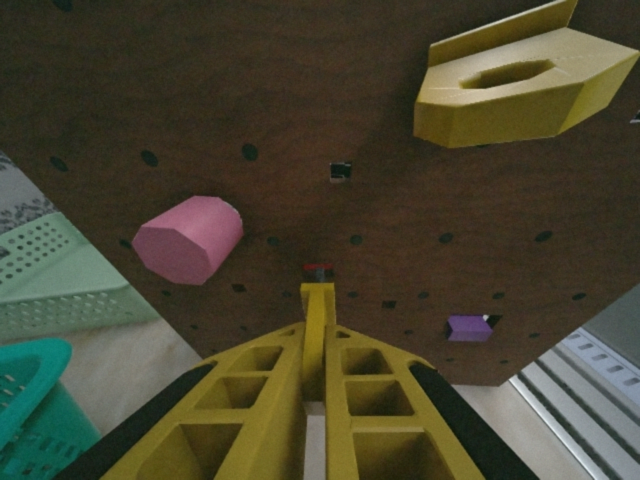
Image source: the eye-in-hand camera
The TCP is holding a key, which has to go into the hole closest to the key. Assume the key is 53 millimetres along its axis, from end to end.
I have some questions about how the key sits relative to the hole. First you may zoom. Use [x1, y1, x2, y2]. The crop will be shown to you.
[250, 240, 420, 410]
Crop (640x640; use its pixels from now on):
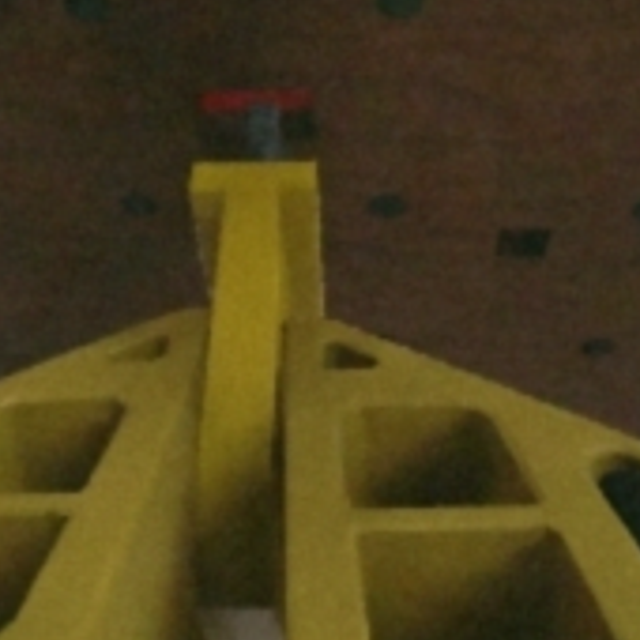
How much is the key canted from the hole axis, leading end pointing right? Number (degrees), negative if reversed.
-1.1
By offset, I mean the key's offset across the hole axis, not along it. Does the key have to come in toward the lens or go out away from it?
in
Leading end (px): (266, 143)
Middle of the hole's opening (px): (251, 115)
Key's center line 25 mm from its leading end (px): (257, 306)
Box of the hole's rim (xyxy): [185, 92, 315, 136]
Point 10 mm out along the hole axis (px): (246, 169)
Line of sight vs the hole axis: 45.1°
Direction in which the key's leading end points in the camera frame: [0.04, -0.55, 0.83]
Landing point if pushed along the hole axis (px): (267, 122)
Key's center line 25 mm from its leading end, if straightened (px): (252, 311)
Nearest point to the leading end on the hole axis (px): (249, 135)
